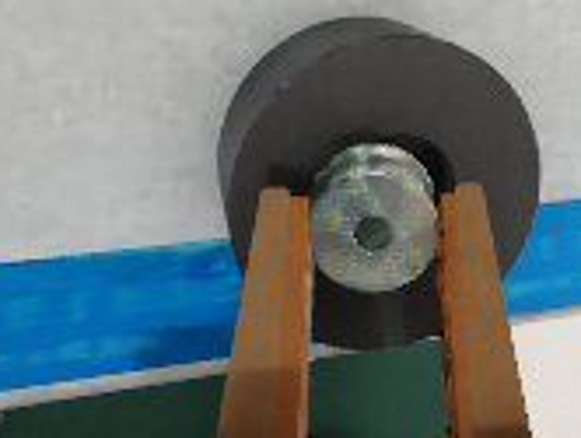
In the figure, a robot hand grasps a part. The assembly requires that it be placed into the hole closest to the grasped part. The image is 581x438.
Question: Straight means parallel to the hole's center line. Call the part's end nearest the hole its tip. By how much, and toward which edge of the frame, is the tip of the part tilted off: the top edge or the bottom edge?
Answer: 7° toward the top edge
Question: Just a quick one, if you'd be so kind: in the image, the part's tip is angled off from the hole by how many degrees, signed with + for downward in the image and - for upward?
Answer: -7°
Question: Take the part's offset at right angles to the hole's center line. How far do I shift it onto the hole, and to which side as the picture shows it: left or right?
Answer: 9.5 mm to the right
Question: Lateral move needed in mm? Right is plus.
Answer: 9.5 mm
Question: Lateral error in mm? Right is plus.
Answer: -9.5 mm
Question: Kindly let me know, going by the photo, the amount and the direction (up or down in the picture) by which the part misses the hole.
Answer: Up, 7.1 mm
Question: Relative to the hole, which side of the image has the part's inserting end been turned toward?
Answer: Right
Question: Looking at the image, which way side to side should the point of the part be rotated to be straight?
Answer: Left
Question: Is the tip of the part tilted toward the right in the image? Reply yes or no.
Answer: yes
